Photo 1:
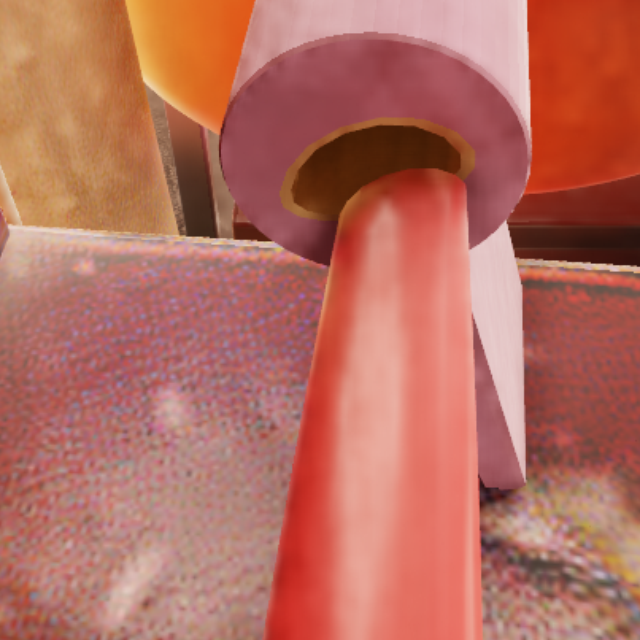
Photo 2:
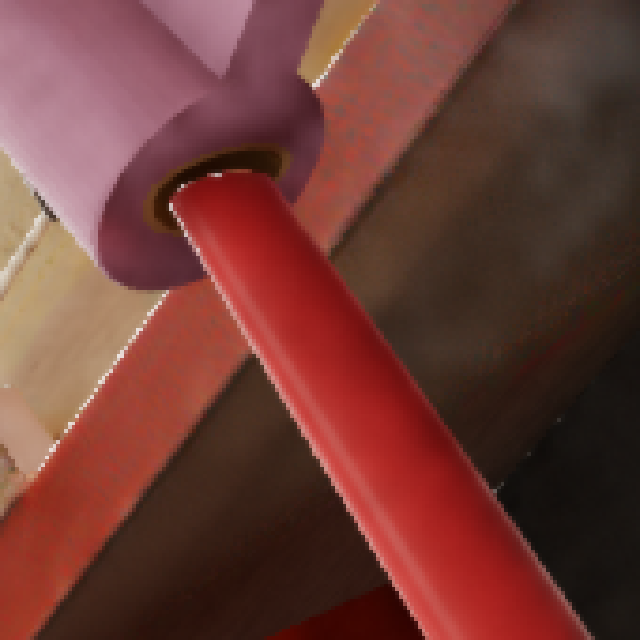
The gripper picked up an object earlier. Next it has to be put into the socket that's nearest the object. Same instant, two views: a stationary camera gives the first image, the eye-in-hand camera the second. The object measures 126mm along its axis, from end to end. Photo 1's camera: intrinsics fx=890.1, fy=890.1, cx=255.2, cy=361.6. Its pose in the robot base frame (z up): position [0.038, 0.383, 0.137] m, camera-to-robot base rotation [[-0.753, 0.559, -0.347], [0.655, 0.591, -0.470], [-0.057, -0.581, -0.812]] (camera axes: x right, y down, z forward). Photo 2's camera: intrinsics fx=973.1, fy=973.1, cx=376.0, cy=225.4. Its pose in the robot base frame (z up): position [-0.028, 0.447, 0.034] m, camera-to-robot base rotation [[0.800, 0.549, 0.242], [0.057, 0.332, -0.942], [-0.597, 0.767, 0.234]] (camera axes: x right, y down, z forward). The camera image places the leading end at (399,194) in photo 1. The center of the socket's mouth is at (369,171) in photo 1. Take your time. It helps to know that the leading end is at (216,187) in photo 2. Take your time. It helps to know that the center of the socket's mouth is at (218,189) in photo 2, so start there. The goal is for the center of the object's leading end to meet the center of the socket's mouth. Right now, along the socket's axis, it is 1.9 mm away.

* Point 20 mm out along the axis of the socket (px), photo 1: (353,314)
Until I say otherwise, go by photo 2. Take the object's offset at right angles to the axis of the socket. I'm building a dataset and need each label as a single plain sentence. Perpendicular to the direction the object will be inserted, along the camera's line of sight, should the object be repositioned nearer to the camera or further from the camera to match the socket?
It should be repositioned further from the camera.
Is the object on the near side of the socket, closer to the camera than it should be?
Yes
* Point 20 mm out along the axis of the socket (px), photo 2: (321,298)
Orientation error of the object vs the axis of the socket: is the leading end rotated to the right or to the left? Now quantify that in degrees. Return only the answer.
Right, 8.4°
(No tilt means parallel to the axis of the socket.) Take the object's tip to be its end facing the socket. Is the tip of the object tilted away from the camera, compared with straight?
No
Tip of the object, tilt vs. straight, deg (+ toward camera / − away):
3.2°
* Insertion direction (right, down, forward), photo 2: [-0.65, -0.63, 0.42]
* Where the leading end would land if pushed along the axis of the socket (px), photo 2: (206,177)
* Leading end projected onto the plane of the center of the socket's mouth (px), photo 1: (400,182)
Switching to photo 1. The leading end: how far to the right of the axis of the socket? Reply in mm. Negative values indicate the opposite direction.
3.5
